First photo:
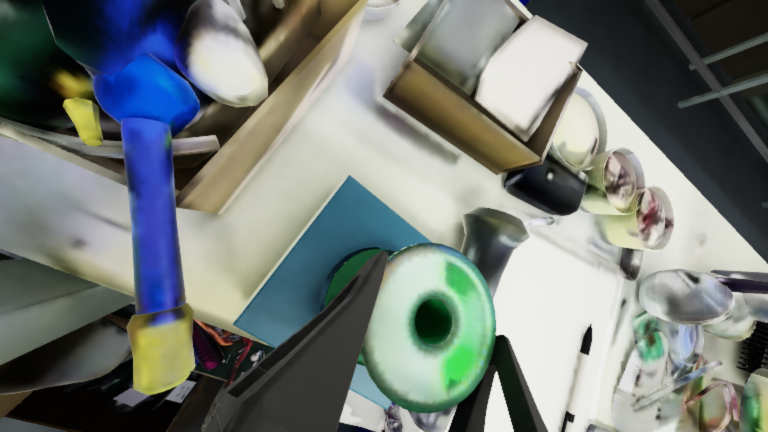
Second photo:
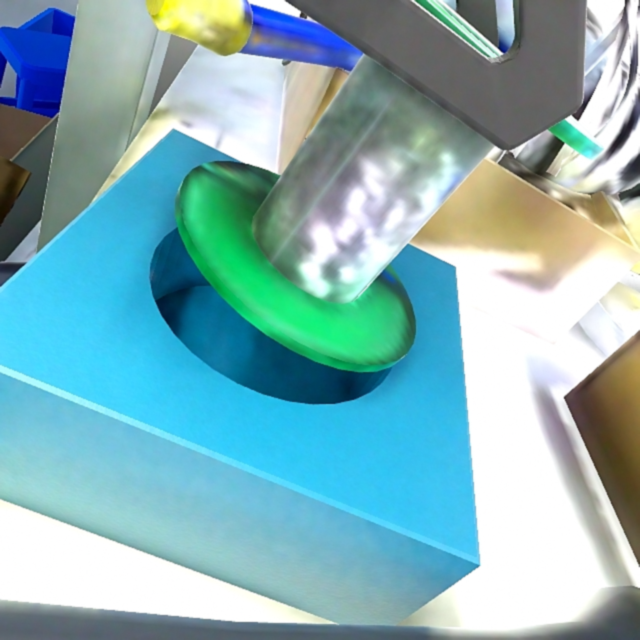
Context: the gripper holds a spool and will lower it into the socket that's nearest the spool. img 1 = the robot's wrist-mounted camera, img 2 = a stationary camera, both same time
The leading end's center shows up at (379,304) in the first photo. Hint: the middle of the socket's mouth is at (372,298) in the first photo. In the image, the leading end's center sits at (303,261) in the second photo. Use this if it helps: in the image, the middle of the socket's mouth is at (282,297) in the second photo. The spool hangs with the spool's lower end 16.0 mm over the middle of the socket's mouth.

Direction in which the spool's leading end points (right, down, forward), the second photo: [-0.56, 0.64, 0.52]

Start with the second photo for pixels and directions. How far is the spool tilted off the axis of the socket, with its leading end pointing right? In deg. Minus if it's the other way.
-9

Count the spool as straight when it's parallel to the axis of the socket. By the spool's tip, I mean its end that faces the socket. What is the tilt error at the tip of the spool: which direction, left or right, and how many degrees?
Left, 9°
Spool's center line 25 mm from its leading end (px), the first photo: (394,308)

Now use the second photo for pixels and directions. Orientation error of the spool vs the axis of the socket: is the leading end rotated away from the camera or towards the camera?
Towards

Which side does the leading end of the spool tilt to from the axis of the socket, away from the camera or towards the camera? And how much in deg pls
4° towards
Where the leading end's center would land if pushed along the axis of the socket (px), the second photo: (283,299)

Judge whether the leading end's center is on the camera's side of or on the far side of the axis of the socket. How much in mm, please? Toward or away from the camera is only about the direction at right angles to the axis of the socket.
0.4 mm to the camera's side
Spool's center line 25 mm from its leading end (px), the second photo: (354,196)
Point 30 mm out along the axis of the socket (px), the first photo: (385,310)
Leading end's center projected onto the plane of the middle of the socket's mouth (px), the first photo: (373,298)
